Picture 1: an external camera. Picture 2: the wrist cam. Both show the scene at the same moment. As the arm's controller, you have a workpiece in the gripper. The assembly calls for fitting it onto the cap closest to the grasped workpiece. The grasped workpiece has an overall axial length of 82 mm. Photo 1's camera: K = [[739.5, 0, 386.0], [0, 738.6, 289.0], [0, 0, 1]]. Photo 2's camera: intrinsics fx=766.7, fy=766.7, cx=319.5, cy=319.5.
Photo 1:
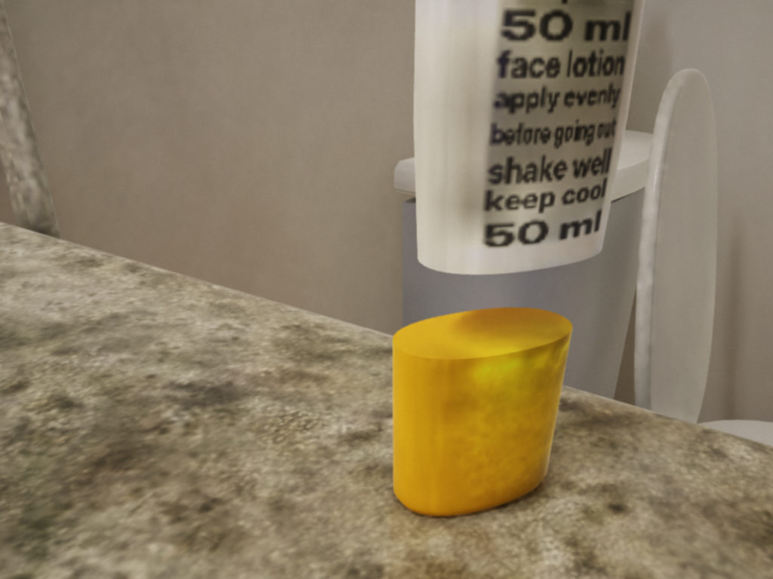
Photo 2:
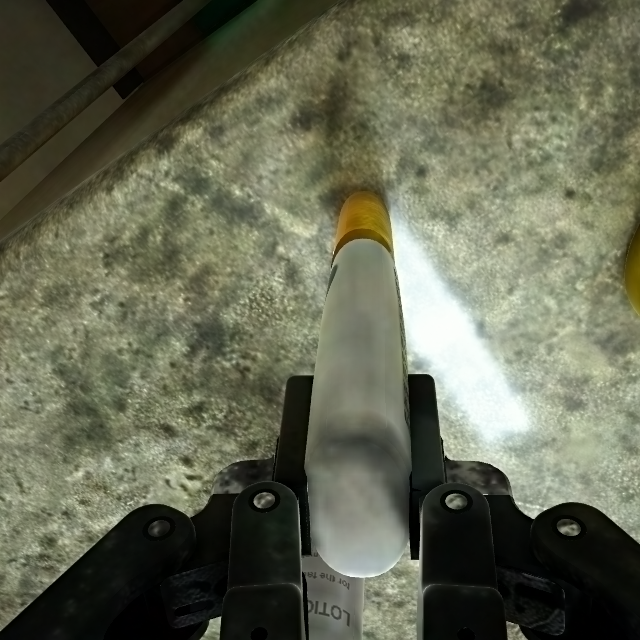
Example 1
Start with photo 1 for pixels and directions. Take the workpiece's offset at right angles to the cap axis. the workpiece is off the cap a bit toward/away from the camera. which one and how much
away, 2.0 mm
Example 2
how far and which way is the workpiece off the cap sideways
3.7 mm right
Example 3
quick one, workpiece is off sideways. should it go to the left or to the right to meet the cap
to the left
